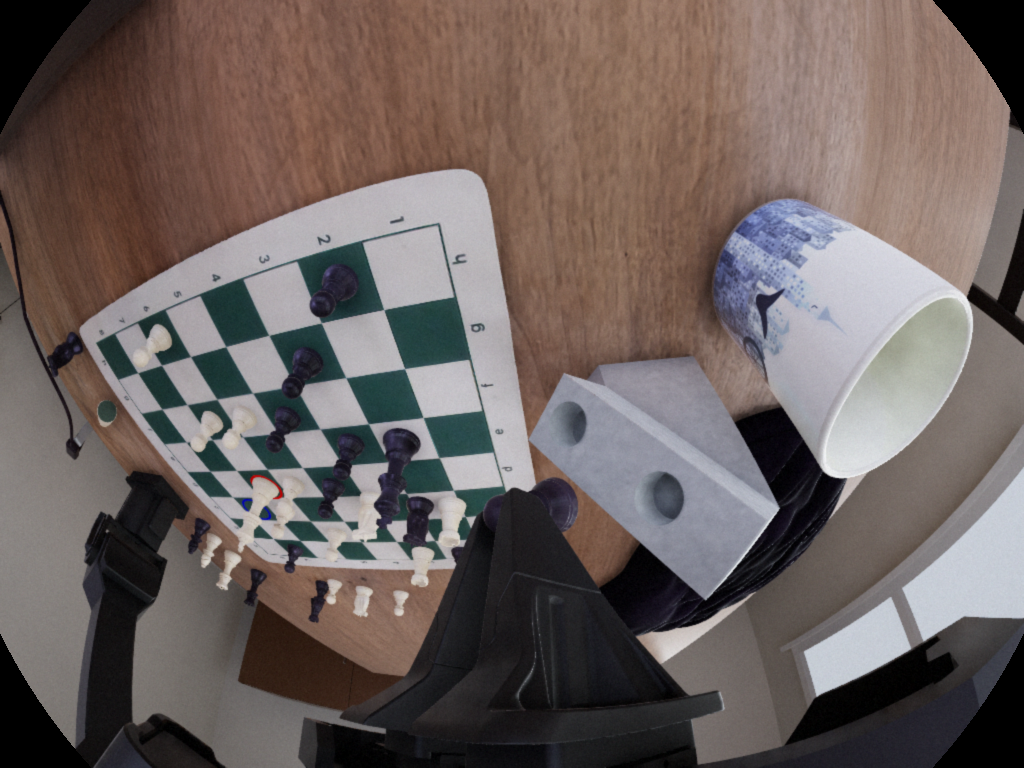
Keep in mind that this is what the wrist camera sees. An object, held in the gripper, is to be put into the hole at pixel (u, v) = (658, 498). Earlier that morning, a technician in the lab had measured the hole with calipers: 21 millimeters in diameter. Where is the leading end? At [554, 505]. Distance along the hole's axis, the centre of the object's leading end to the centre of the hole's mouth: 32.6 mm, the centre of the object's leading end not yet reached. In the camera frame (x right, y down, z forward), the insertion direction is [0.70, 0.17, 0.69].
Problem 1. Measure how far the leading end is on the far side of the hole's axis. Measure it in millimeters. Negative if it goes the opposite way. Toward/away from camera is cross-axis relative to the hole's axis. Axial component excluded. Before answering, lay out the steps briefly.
Leading end at [554, 505], hole at [658, 498]
Gap along the axis ≈ 32.6 mm
Pushed straight in, it lands at [603, 499]
Its miss has a component of 54.8 px further from the camera
Scale that way ≈ 2.21 px/mm
Offset = 54.8 / 2.21 = 24.8 mm
Answer: 24.8
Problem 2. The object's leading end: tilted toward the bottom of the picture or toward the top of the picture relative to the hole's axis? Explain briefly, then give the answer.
Leading end at [554, 505]
30 mm back along its center line: [492, 515]
If it were straight, that would be at [491, 510]
The difference has a component of 4.9 px toward the bottom of the picture
At about 3.34 px/mm, that's 4.9 / 3.34 = 1.5 mm
Its rear end leans asin(1.5 / 30) = 3° that way, so its leading end points toward the top of the picture
Answer: up
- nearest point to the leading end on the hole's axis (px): [617, 506]
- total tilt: 3°
